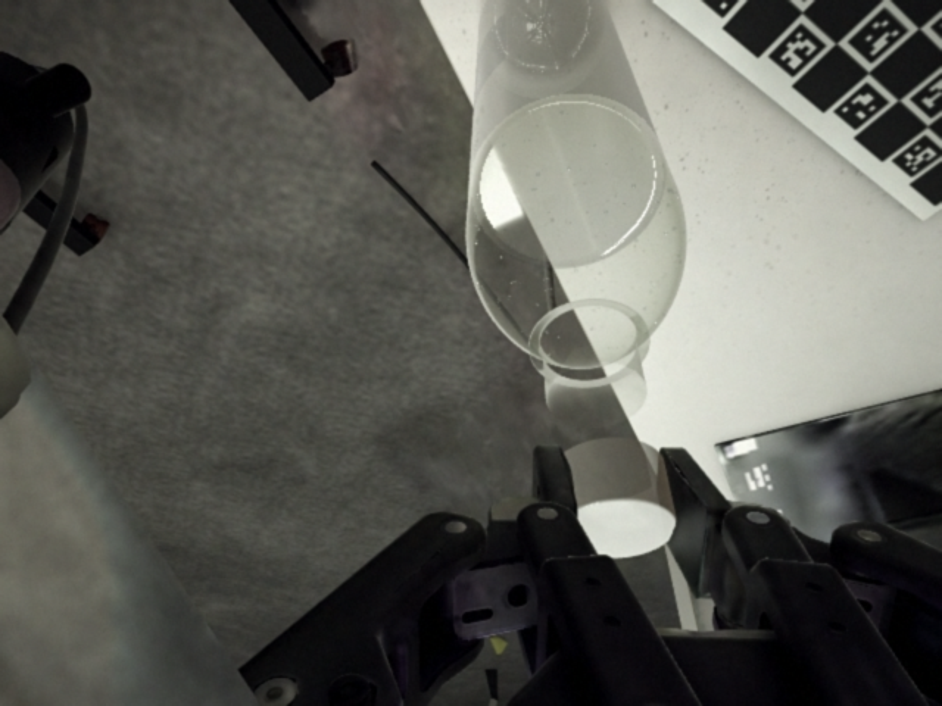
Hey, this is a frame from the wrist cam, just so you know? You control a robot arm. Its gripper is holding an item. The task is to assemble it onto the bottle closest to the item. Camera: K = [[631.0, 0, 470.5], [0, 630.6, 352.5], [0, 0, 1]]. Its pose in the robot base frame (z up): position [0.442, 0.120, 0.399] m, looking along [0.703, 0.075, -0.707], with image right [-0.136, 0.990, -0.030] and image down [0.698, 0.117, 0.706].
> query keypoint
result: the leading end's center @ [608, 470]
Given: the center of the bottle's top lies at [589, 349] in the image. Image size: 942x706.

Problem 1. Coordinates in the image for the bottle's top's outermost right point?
[650, 340]

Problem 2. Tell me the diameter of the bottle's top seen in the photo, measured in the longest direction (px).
122 px

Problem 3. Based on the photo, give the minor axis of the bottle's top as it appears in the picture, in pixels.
85 px

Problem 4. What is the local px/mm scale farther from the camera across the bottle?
2.6

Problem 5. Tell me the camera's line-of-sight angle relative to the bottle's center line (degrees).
45°

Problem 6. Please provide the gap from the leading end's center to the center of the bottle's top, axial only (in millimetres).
26.9 mm

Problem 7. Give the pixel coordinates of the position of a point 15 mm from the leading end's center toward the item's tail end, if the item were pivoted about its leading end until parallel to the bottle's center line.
[615, 521]

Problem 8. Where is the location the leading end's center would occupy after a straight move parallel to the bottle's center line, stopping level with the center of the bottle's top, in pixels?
[596, 394]

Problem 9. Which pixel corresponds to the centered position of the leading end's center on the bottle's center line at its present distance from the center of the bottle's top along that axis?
[600, 426]

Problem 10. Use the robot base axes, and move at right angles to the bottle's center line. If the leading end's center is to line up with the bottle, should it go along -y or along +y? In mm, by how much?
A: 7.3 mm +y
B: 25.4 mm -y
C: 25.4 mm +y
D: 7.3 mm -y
D

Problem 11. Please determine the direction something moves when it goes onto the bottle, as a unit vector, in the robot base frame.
[0.00, 0.00, -1.00]

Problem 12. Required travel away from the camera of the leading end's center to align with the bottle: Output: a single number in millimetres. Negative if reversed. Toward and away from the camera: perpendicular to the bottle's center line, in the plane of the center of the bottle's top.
-19.6

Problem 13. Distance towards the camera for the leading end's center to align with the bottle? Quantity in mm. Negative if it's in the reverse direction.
+19.6

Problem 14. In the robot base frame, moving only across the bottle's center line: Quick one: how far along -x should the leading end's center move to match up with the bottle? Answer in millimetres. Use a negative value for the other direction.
+18.2

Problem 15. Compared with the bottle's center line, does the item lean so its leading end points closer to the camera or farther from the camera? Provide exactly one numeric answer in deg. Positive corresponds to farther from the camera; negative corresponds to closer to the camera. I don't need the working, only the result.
-1

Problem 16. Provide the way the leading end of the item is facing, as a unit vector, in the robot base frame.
[-0.01, 0.00, -1.00]

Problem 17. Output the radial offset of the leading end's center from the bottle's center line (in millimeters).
19.6 mm
